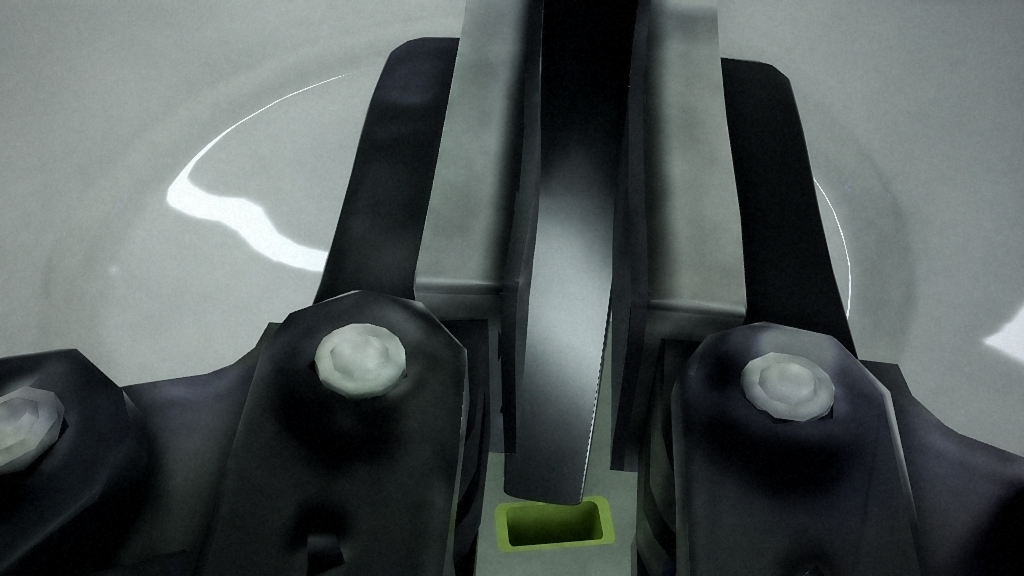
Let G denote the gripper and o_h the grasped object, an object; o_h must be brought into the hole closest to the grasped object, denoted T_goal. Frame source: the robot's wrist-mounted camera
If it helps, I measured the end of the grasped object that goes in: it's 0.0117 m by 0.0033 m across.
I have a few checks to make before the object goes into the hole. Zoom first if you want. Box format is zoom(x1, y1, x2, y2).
zoom(320, 156, 740, 576)
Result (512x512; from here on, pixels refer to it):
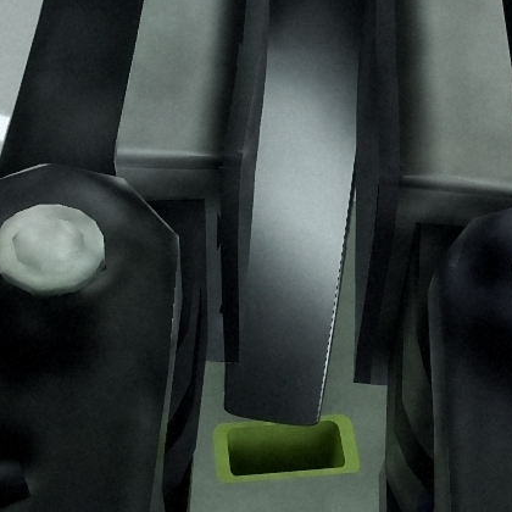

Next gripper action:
Tilt the object's tail end 4° to the near side, pivoting on its leading end. Roll it 14° counterclockwise, as seen from its tail end. Shift the object 0.2 cm right and 0.9 cm to the far side. Then slide it straight in.

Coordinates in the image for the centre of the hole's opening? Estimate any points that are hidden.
(285, 447)

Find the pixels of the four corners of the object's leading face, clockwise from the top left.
(226, 394), (321, 407), (318, 429), (222, 415)

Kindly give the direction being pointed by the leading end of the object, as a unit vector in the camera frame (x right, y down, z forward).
[-0.03, 0.76, 0.65]

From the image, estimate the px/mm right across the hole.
7.3

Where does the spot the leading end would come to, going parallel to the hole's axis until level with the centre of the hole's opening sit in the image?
(265, 509)
